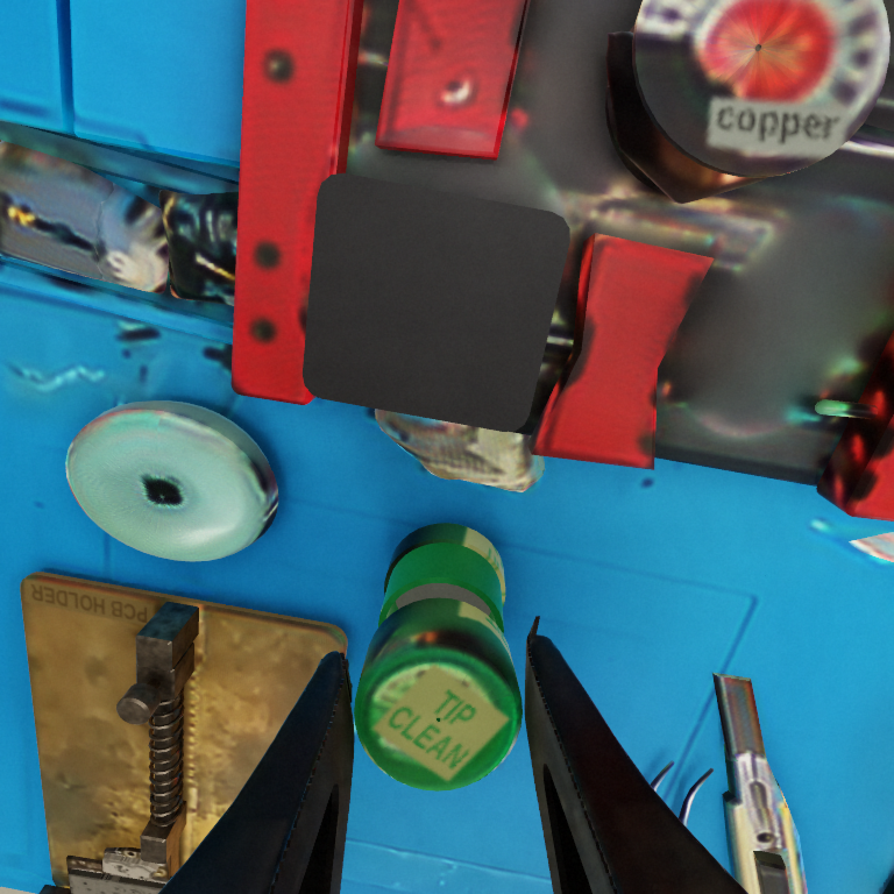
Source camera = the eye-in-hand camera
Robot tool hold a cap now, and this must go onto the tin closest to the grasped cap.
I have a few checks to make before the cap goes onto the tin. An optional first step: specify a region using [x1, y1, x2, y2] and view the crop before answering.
[280, 520, 590, 830]
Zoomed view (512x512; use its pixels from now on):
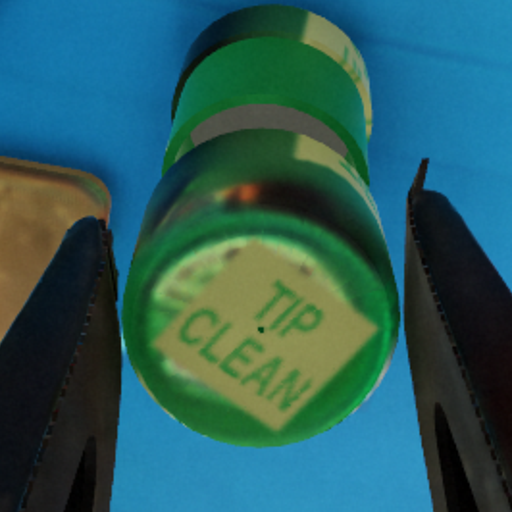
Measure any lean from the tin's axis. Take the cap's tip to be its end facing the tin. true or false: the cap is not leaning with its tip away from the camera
false
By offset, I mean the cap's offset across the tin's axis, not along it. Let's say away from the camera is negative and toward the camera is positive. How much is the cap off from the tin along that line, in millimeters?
-5 mm
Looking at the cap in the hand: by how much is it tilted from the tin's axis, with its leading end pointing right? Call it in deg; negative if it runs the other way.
-3
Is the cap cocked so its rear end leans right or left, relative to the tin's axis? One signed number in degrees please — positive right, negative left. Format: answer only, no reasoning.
3
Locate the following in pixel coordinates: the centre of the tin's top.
(264,183)
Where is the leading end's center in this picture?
(261,244)
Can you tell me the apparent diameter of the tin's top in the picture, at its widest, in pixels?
210
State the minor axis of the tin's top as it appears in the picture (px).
173
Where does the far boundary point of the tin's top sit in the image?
(256,267)
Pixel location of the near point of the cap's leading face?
(271,128)
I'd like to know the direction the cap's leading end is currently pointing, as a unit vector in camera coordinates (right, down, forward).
[-0.02, -0.11, 0.99]
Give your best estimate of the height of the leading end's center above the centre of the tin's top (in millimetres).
5
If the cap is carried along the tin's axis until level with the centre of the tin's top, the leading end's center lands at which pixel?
(263,217)
